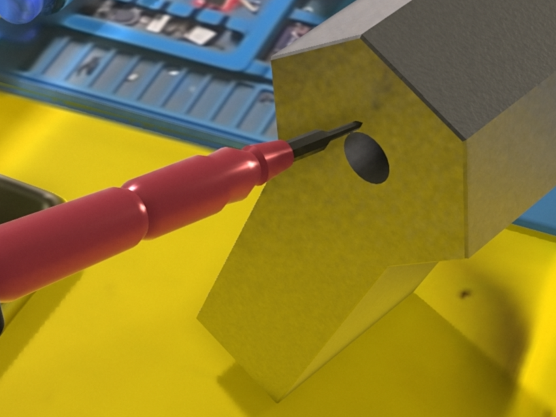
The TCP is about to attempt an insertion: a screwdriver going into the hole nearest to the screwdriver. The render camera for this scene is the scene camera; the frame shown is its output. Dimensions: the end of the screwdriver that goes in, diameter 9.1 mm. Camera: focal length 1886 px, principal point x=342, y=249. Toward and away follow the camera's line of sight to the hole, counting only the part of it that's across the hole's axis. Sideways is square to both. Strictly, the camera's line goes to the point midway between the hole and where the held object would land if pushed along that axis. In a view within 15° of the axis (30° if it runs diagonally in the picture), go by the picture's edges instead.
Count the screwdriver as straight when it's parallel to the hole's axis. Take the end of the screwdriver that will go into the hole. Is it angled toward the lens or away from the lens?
Away from the lens
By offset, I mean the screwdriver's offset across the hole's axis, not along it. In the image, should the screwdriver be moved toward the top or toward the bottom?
Bottom
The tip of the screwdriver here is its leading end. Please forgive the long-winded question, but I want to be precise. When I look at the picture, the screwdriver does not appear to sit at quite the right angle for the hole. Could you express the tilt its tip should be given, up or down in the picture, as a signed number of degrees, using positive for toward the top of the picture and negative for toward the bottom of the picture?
+10°
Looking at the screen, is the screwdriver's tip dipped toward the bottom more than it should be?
Yes
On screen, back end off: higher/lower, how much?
Higher, 10°
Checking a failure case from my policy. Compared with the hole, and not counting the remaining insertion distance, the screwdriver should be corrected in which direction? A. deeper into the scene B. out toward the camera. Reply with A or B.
A
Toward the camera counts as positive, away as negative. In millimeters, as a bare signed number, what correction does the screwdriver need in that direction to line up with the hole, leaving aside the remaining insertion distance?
-7
